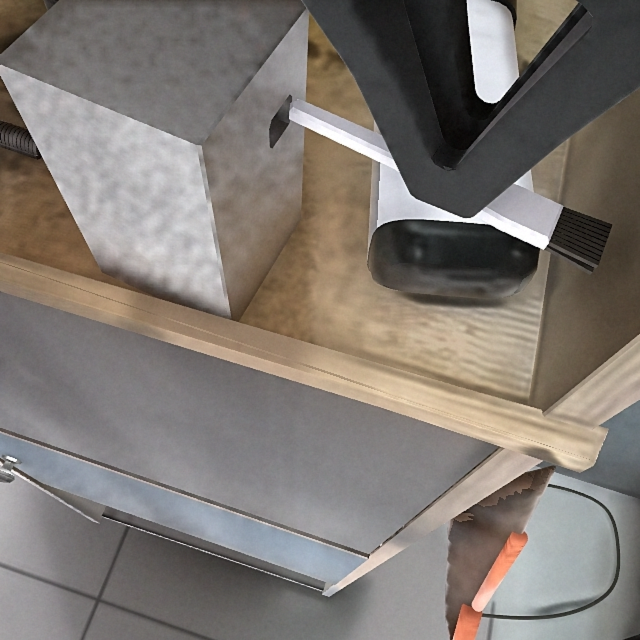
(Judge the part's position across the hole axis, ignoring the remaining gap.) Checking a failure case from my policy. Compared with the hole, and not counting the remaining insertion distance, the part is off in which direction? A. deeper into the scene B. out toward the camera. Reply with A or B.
A
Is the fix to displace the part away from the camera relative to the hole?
No
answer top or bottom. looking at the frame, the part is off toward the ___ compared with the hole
top
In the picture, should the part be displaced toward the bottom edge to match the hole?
Yes
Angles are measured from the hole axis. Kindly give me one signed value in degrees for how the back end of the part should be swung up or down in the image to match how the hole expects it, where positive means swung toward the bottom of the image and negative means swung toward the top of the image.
-3°
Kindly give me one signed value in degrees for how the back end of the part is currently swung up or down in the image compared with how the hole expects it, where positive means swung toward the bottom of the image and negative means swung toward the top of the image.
+3°
